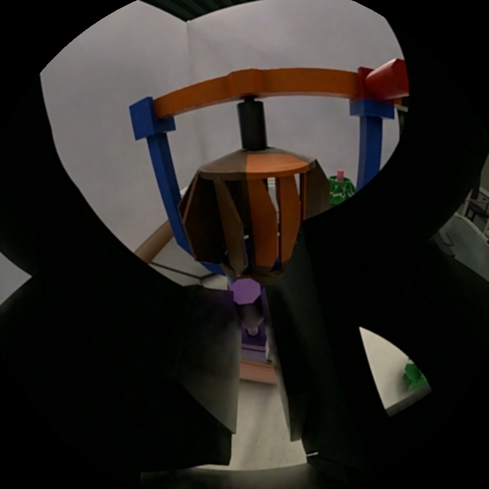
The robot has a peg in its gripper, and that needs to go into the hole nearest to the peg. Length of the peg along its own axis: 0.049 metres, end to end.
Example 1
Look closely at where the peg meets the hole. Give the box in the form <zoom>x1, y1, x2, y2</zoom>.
<zoom>200, 270, 300, 370</zoom>
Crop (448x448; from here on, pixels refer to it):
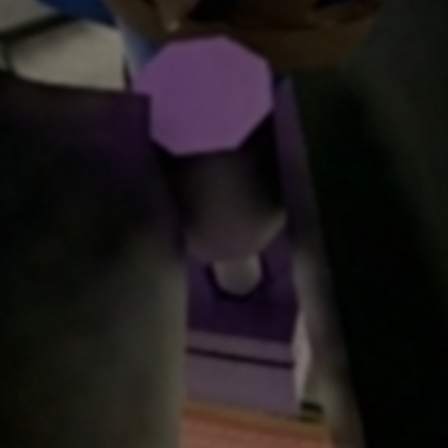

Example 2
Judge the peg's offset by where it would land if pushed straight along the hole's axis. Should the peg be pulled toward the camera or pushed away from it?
pushed

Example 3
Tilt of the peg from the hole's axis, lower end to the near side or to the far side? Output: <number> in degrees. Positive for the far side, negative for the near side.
+4

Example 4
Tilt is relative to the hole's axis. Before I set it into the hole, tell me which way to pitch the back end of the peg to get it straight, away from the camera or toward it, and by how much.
Away from the camera by 4°
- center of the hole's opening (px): (238, 276)
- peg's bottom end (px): (240, 285)
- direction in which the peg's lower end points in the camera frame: [0.12, 0.77, 0.63]
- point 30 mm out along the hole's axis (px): (219, 163)
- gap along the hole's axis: 2 mm
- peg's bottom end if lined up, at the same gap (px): (238, 271)
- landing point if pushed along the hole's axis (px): (241, 290)
